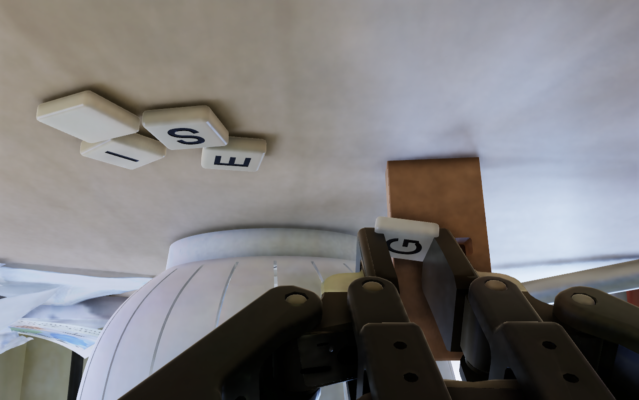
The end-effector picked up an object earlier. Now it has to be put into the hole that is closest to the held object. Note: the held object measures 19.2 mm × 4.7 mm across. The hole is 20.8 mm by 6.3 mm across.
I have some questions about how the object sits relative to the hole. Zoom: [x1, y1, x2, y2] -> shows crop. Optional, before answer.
[250, 130, 520, 400]
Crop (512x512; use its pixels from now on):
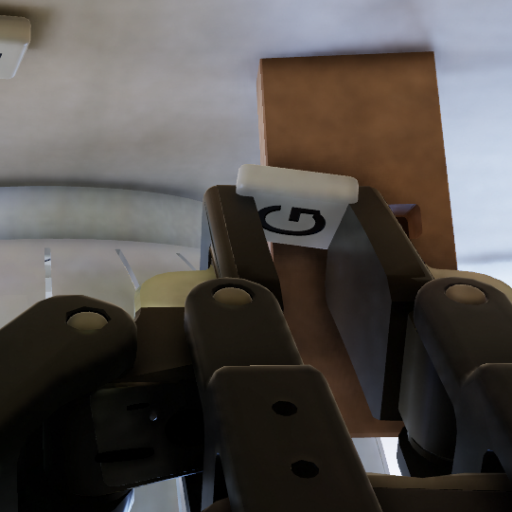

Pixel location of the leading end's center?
(284, 233)

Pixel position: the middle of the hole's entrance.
(362, 222)

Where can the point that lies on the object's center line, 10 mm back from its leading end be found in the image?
(291, 207)

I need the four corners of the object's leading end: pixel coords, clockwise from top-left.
(231, 214), (340, 228), (339, 253), (228, 238)

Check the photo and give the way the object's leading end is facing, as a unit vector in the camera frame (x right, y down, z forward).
[0.01, 0.52, 0.85]

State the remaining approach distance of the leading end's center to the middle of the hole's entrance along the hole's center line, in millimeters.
Unclear when looking along the axis: about 0 to 12 mm. A side view would help.

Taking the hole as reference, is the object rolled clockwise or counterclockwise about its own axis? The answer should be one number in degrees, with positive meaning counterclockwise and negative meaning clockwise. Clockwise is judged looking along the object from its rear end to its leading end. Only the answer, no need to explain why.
-9

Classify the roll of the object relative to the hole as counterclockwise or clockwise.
clockwise

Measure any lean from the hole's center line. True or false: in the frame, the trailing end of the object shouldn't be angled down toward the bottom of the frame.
False

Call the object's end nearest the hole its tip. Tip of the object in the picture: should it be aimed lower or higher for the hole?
higher

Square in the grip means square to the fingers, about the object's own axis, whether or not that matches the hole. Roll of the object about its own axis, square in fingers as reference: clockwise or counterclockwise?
clockwise

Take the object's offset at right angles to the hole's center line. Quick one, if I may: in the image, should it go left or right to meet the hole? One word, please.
right

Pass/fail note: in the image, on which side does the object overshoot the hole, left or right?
Left

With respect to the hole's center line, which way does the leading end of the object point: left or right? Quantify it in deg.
left, 3°

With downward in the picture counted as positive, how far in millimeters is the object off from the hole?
+2.3 mm

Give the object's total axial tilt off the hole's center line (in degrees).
15°
